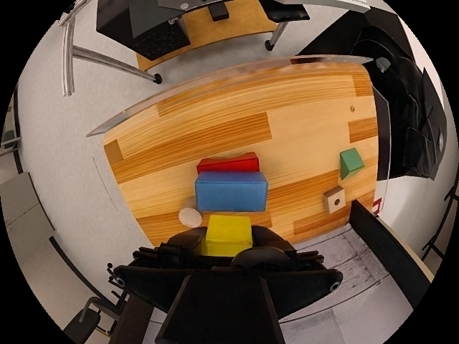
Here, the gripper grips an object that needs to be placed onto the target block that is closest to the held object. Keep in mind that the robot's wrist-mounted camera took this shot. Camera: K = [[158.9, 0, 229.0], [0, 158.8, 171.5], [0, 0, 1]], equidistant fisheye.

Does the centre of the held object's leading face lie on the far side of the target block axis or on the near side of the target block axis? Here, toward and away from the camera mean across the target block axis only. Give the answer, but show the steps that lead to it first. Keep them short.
Leading end at (229, 228), target block at (231, 198)
Gap along the axis ≈ 14.8 mm
Pushed straight on, it lands at (229, 218)
Its miss has a component of 20.2 px to the far side
Scale that way ≈ 0.98 px/mm
Offset = 20.2 / 0.98 = 20.6 mm
Answer: Far side
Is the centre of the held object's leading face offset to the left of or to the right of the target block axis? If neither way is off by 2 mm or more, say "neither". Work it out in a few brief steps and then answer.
Leading end at (229, 228), target block at (231, 198)
Gap along the axis ≈ 14.8 mm
Pushed straight on, it lands at (229, 218)
Its miss has a component of 0.4 px left
Scale that way ≈ 1.17 px/mm
Offset = 0.4 / 1.17 = 0.3 mm
Answer: neither
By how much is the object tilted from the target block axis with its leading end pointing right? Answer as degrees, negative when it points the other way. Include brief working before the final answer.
Leading end at (229, 228)
20 mm back along its center line: (228, 246)
If it were straight, that would be at (228, 246)
The difference has a component of 0.2 px right
At about 1.41 px/mm, that's 0.2 / 1.41 = 0.1 mm
Its rear end leans asin(0.1 / 20) = 0° that way
Answer: 0
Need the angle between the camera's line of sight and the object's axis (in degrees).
40
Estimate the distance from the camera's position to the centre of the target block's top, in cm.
13.2 cm
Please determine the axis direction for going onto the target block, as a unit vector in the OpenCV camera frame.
[0.03, -0.33, 0.94]
